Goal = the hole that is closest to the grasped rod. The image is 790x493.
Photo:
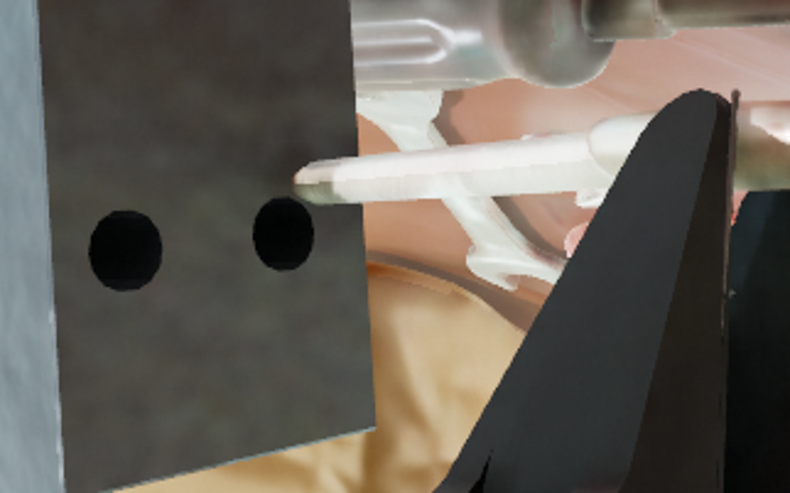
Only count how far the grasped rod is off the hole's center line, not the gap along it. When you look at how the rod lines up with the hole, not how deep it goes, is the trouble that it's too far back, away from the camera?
Yes

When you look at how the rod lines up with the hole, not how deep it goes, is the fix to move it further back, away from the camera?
No

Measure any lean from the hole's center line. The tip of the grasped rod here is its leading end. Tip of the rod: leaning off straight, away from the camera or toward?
Away

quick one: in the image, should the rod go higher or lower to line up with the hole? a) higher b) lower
b
